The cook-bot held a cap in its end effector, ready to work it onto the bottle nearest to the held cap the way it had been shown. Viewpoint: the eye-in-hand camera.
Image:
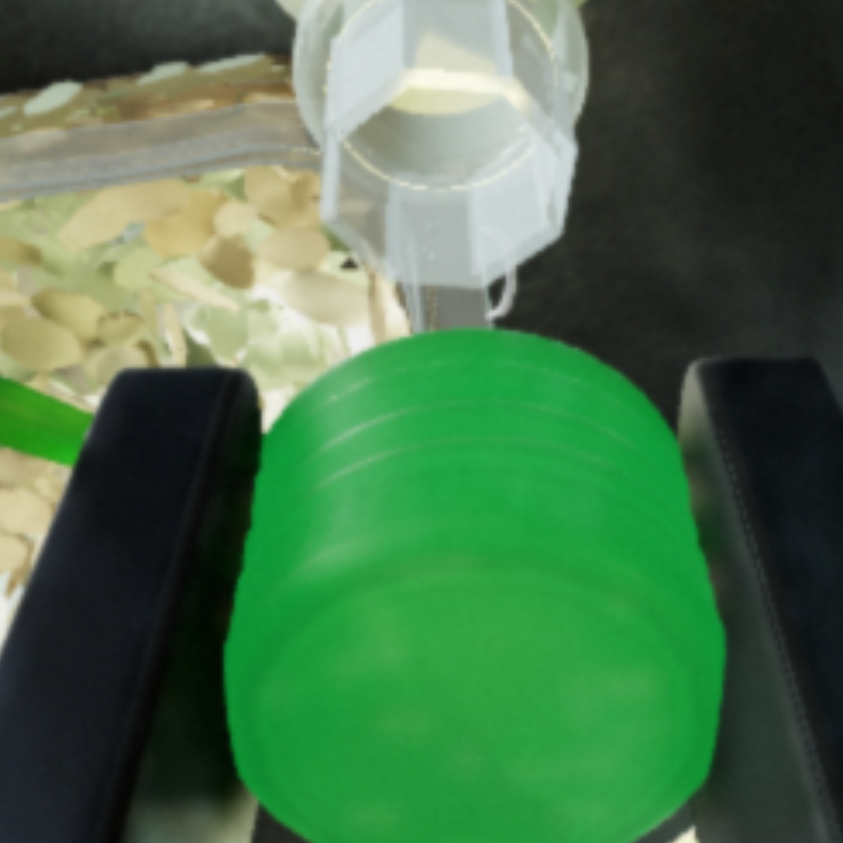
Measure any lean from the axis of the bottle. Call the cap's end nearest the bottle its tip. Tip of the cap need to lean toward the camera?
Yes
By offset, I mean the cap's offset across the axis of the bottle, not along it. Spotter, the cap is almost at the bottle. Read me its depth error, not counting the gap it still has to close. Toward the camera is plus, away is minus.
-1.7 mm
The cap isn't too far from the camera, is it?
Yes, it is.
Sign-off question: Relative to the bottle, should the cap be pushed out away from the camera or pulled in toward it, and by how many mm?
In toward the camera, 1.7 mm
